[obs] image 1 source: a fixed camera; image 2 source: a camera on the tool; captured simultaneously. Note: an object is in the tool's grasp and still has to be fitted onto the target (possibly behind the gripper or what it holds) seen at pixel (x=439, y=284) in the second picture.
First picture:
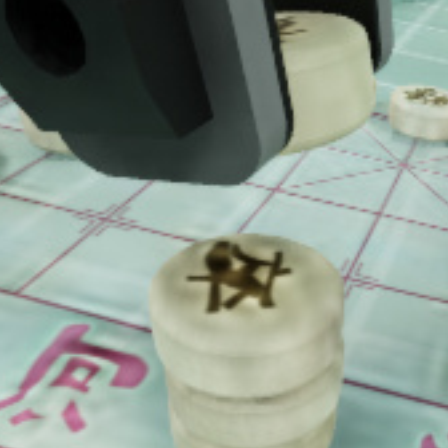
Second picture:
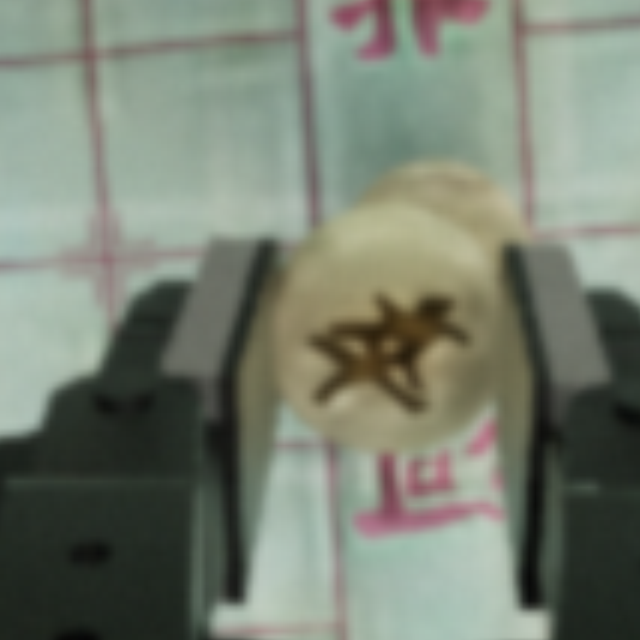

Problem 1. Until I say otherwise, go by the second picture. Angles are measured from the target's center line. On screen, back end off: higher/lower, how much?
Lower, 12°

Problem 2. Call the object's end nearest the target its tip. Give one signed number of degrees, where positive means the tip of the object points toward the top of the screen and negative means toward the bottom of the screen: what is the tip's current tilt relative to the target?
12

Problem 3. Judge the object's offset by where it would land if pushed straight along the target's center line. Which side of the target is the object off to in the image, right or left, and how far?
Left, 5.8 mm

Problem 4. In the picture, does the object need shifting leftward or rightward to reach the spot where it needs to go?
It needs shifting rightward.

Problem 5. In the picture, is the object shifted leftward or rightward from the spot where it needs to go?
It's shifted leftward.
